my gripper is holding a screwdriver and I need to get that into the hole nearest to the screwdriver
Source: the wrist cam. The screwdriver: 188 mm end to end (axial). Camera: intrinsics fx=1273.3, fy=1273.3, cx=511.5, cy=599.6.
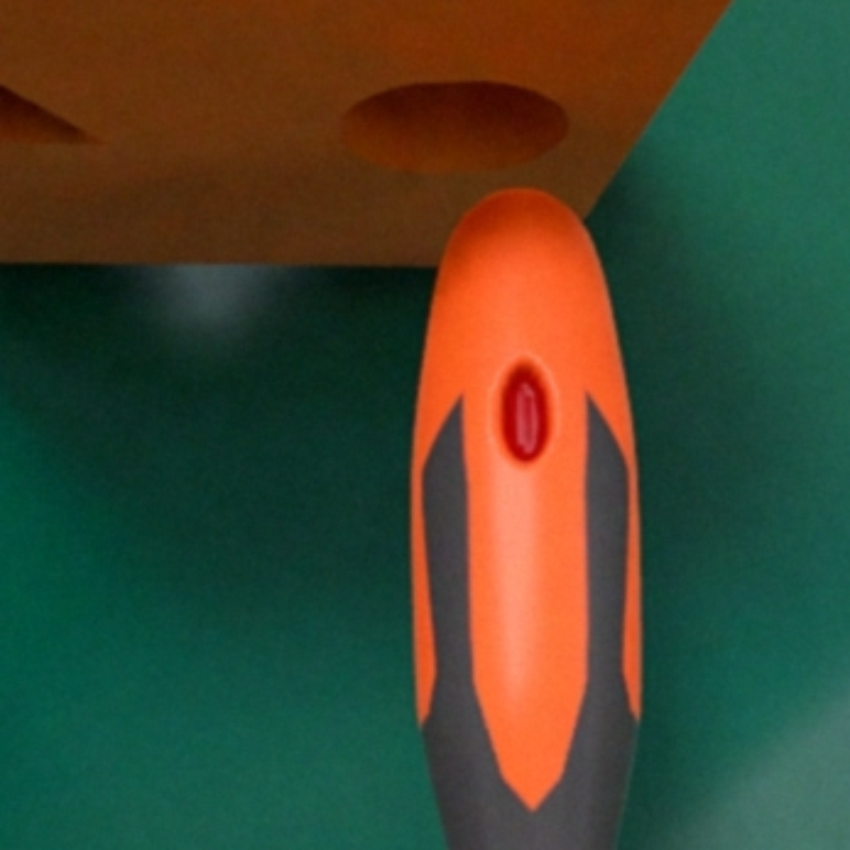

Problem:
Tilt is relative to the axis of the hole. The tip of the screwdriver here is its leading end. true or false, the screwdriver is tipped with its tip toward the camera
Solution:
false
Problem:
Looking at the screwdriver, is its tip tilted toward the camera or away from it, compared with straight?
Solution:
away
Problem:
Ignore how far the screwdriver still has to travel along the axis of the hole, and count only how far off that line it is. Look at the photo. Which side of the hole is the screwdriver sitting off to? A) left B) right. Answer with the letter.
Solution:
B
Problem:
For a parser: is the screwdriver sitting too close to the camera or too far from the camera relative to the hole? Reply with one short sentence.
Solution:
It is too close to the camera.
